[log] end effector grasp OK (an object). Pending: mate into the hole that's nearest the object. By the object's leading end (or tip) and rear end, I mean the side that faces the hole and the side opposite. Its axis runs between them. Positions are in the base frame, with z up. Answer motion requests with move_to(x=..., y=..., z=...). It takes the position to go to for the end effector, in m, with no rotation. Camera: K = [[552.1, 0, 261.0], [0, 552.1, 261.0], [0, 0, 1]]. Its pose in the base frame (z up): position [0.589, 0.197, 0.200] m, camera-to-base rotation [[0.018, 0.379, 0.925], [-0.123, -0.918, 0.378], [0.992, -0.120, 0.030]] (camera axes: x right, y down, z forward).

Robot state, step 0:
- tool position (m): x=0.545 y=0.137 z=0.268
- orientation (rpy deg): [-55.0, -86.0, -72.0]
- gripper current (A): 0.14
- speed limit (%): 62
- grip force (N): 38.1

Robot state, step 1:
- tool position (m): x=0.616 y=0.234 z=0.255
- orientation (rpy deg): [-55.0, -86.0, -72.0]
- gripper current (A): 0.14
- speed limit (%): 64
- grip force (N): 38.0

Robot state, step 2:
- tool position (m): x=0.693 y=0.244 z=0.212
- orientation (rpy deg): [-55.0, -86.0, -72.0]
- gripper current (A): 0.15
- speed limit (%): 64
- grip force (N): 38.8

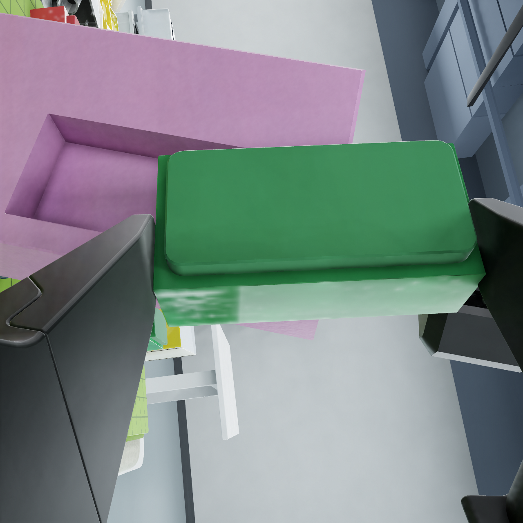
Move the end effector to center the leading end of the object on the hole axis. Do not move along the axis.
move_to(x=0.693, y=0.277, z=0.171)
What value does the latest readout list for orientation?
[-55.0, -86.0, -72.0]
